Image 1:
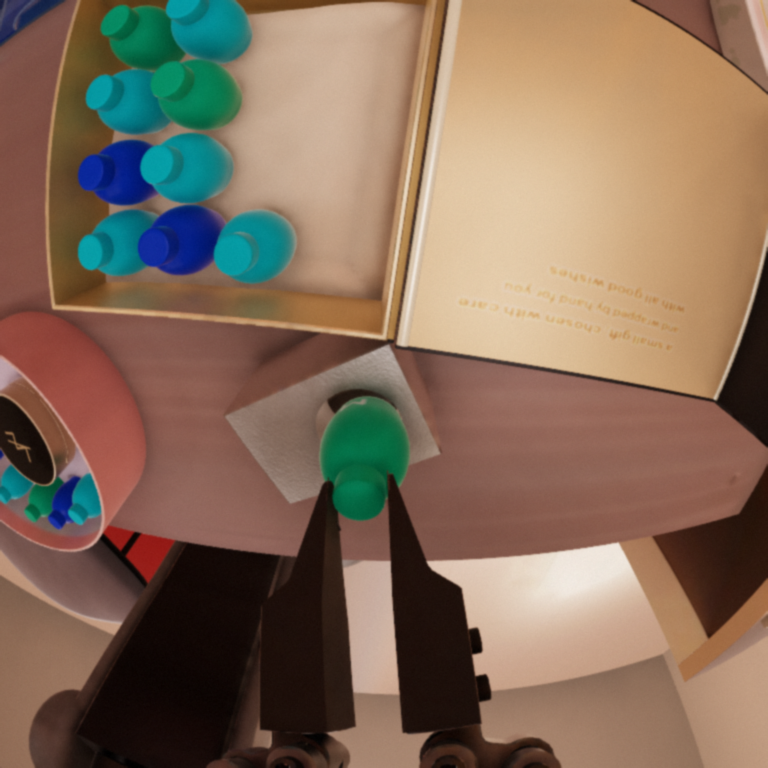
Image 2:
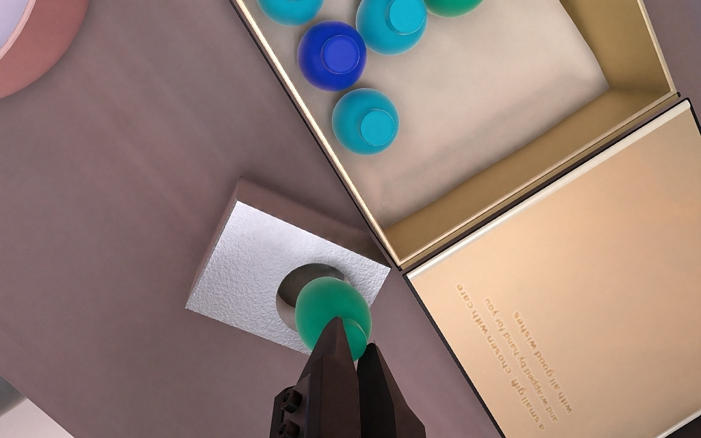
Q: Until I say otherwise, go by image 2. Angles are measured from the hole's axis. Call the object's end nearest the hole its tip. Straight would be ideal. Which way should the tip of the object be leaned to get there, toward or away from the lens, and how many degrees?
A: Toward the lens, 3°
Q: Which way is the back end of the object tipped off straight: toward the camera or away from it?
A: The back end is tipped toward the camera.
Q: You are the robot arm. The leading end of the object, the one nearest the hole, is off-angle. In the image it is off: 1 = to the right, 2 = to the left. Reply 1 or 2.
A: 2
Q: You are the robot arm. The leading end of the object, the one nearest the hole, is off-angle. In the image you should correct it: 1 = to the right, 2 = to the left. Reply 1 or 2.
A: 1
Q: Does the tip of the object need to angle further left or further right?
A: Further right
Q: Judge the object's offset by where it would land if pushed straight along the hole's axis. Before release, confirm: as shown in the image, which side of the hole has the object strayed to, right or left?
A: Right
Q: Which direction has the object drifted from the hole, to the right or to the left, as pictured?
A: It has drifted to the right.
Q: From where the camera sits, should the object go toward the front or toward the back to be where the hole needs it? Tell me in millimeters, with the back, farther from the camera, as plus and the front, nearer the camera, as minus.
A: -2.0 mm
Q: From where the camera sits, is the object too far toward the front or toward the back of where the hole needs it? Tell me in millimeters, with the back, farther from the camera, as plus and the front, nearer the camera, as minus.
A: +2.0 mm
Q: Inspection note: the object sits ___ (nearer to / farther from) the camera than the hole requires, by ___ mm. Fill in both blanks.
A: Farther from, 2.0 mm
